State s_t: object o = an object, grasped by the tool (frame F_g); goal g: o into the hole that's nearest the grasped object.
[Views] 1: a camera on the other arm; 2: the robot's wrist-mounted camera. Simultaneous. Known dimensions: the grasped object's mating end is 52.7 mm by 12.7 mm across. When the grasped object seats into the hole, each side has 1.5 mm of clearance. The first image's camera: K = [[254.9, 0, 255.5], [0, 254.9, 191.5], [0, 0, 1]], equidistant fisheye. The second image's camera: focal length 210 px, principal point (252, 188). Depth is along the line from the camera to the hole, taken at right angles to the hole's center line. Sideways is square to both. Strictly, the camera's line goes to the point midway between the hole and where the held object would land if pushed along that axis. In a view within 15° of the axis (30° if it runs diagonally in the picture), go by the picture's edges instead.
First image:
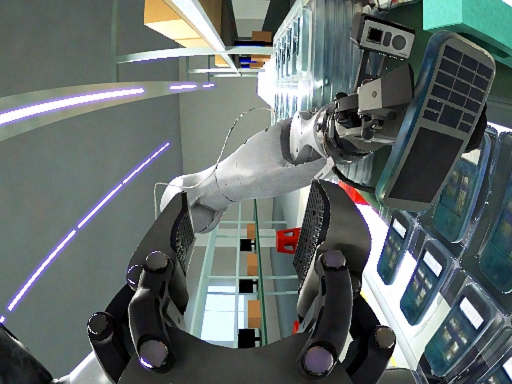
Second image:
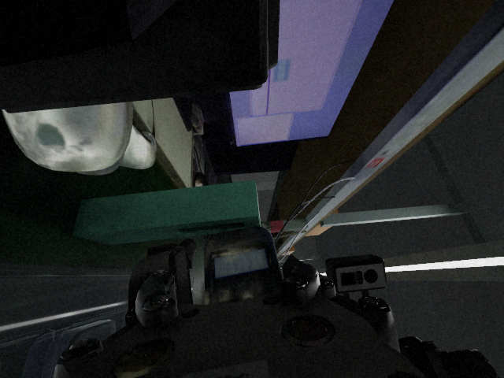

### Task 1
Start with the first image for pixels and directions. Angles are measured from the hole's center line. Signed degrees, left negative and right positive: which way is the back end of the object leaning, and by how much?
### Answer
-14°
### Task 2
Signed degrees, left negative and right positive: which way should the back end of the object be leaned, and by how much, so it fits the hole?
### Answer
+14°
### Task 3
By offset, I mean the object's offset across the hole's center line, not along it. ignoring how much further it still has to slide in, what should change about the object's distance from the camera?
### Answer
make it farther
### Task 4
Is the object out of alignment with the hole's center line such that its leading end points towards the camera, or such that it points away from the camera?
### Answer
towards
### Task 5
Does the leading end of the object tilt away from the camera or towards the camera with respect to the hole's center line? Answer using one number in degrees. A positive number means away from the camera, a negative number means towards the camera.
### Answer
-7
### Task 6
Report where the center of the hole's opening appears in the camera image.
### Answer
(486, 46)
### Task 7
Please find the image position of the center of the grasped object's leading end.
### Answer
(469, 41)
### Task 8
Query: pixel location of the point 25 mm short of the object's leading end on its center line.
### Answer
(458, 78)
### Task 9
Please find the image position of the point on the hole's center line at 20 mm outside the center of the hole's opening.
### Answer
(484, 75)
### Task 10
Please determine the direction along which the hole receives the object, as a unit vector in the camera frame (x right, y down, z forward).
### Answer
[0.02, -0.90, -0.43]
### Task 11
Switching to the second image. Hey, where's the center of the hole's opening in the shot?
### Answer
(209, 228)
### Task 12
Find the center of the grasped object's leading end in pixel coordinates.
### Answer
(237, 231)
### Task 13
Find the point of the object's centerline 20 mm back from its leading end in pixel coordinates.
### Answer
(240, 255)
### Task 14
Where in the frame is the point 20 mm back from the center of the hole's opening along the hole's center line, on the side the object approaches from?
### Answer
(209, 254)
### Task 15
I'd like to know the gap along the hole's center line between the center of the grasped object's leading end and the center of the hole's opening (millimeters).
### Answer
4
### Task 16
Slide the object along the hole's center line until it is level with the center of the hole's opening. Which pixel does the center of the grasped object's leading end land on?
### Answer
(236, 227)
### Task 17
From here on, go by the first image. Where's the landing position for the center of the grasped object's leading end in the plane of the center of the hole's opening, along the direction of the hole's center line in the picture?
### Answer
(469, 35)
